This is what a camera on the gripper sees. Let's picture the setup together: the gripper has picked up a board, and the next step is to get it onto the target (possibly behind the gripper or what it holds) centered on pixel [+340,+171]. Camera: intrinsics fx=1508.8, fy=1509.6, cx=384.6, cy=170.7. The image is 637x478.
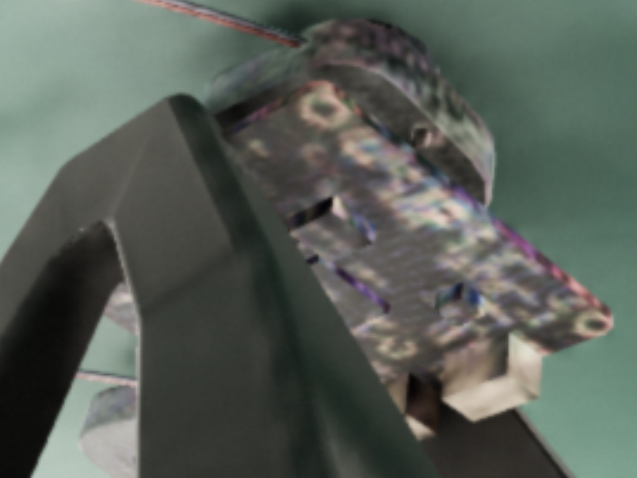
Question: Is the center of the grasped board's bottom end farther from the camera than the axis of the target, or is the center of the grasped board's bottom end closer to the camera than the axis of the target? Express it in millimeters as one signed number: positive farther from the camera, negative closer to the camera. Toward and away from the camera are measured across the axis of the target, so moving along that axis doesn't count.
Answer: 0

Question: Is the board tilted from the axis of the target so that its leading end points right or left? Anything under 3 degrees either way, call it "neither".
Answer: neither

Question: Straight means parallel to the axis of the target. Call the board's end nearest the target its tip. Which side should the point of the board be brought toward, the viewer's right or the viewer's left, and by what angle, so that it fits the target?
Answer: The viewer's right, 2°

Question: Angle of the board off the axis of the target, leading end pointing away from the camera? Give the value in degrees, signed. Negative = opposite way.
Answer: -1
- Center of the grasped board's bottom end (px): (317, 275)
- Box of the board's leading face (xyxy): [18, 67, 619, 428]
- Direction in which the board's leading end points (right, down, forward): [0.10, -0.76, 0.64]
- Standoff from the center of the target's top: 12 mm
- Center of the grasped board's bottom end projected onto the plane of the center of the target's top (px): (338, 174)
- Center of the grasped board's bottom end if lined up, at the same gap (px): (319, 273)
